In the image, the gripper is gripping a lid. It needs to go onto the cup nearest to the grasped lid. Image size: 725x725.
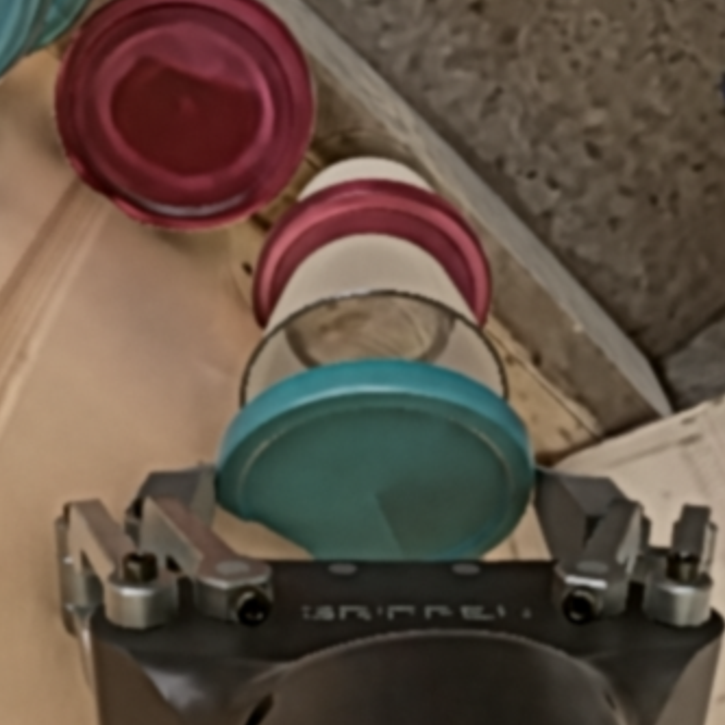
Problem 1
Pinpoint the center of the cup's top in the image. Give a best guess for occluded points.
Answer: [374, 409]

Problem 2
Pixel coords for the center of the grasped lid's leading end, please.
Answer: [374, 475]

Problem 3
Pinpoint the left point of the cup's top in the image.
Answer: [239, 415]

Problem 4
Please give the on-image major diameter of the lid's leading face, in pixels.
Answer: 318 px

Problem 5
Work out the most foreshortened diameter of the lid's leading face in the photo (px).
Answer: 204 px

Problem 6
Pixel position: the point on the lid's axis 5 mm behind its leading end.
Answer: [375, 490]

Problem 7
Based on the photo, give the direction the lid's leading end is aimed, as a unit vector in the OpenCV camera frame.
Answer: [0.00, -0.67, 0.75]

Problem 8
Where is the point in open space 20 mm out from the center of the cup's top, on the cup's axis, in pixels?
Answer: [377, 455]

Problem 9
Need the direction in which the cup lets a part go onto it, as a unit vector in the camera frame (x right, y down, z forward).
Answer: [0.01, -0.54, 0.84]

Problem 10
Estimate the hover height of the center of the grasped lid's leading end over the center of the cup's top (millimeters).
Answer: 28.8 mm

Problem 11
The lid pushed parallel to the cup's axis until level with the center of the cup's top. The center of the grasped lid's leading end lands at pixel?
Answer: [371, 407]

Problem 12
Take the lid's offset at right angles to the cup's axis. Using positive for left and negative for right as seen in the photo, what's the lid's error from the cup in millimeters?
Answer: +0.9 mm

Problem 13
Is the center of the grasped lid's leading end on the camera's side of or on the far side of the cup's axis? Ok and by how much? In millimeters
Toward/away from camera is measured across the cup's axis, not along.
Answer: Camera's side, 0.7 mm

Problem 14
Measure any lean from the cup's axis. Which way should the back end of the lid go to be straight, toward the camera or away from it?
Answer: Toward the camera, by 9°.

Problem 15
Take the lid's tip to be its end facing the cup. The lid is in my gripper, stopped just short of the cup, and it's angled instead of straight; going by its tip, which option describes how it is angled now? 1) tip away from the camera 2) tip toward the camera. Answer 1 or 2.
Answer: 2
